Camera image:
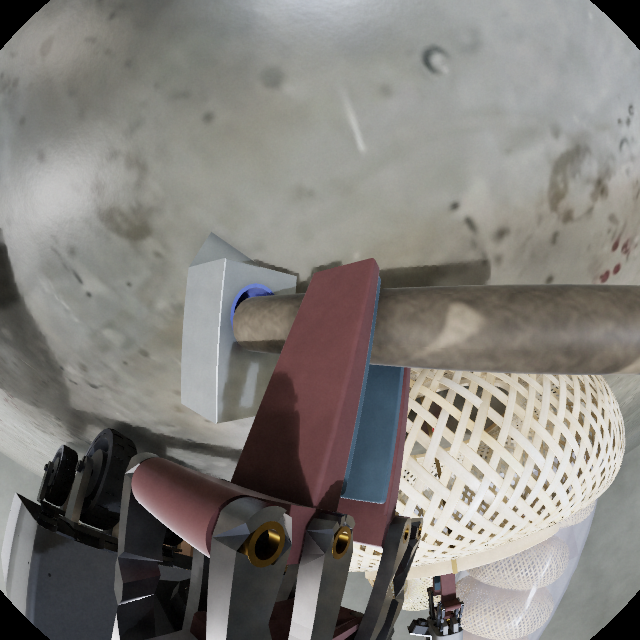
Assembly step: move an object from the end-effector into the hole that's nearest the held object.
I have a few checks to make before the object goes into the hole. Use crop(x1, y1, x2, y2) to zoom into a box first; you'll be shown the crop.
crop(180, 220, 430, 470)
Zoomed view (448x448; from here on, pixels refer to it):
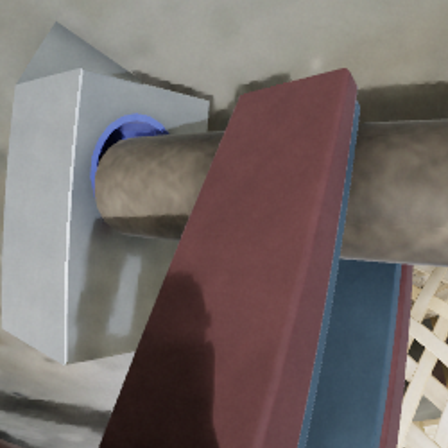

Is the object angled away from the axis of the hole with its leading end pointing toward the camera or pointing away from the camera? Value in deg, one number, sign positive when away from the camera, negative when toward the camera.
0

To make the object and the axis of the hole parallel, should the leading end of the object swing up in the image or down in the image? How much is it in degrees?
up, 1 degree

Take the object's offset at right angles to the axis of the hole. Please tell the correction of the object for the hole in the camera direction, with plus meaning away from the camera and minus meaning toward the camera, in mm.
+3.0 mm

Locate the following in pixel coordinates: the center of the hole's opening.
(138, 171)

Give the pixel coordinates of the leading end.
(129, 186)

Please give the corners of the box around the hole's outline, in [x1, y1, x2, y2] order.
[96, 120, 175, 222]

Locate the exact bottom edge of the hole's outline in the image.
(136, 222)

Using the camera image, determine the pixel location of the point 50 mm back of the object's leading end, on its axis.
(300, 190)

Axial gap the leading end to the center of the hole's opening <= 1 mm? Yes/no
yes

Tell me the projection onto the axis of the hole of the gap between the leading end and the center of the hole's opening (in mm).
0.4 mm

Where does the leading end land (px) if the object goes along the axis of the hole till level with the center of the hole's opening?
(128, 186)
